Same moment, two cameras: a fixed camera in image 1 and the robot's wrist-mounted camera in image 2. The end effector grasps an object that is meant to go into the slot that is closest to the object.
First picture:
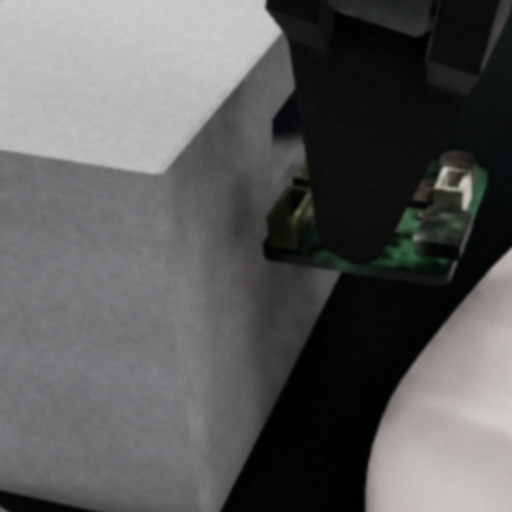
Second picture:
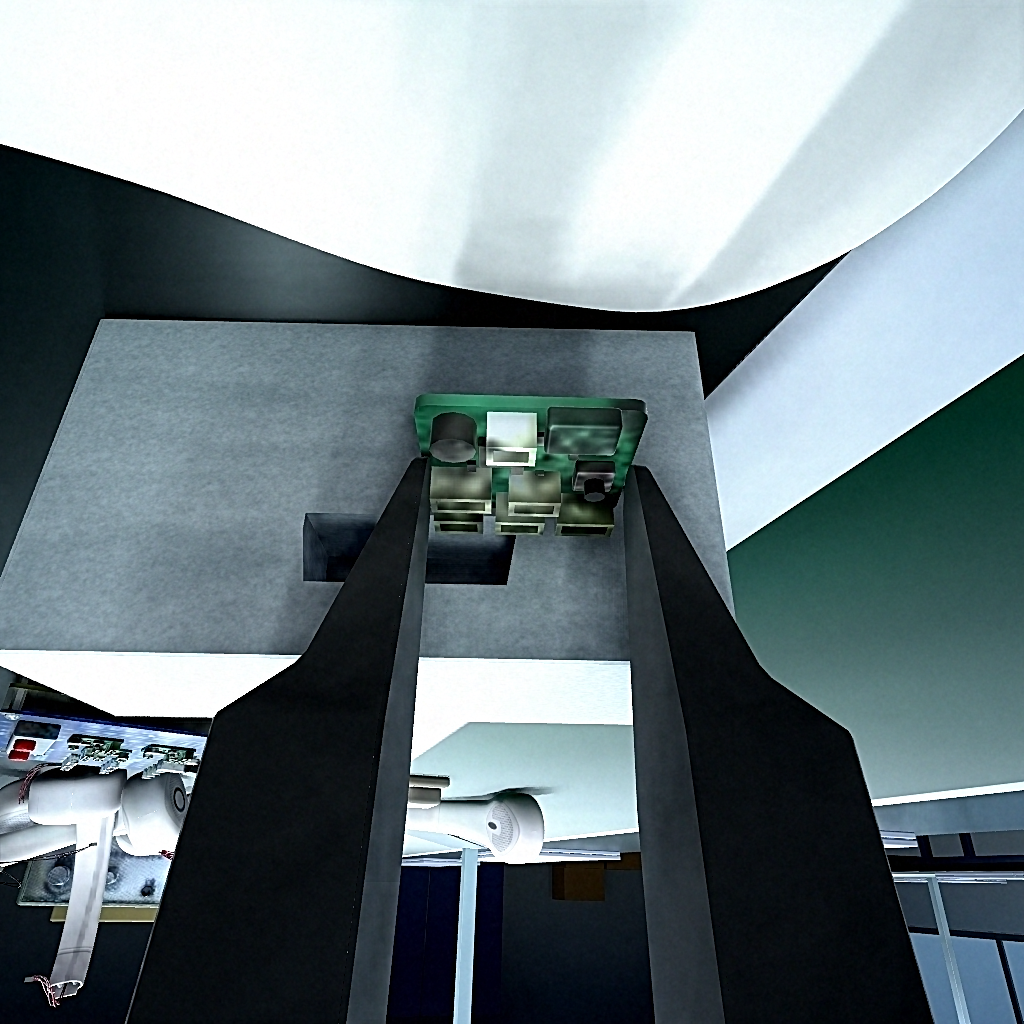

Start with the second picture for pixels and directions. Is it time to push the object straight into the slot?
Not yet. Tilt the object's back end 2 deg away from the viewer, pivoting on its leading end. Move the object 15.2 mm to the left. Then slide it straight in.
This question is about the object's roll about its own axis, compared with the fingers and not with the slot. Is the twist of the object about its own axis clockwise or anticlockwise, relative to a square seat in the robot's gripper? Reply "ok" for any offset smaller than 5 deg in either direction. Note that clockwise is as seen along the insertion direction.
ok
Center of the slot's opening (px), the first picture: [307, 105]
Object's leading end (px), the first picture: [293, 185]
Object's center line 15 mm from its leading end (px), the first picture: [407, 201]
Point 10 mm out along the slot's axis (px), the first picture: [377, 115]
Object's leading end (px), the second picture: [522, 518]
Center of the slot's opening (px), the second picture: [408, 548]
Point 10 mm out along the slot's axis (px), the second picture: [398, 512]
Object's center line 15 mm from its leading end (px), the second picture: [528, 459]
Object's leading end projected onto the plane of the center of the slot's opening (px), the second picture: [521, 529]
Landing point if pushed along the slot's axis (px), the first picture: [270, 181]
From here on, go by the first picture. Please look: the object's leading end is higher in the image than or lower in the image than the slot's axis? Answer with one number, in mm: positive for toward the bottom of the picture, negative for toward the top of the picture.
+10.7
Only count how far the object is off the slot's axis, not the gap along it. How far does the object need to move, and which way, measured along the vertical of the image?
10.7 mm toward the top
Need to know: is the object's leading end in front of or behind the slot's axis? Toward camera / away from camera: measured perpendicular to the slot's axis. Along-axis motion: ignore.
In front
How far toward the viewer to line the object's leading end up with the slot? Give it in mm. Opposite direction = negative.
-10.9
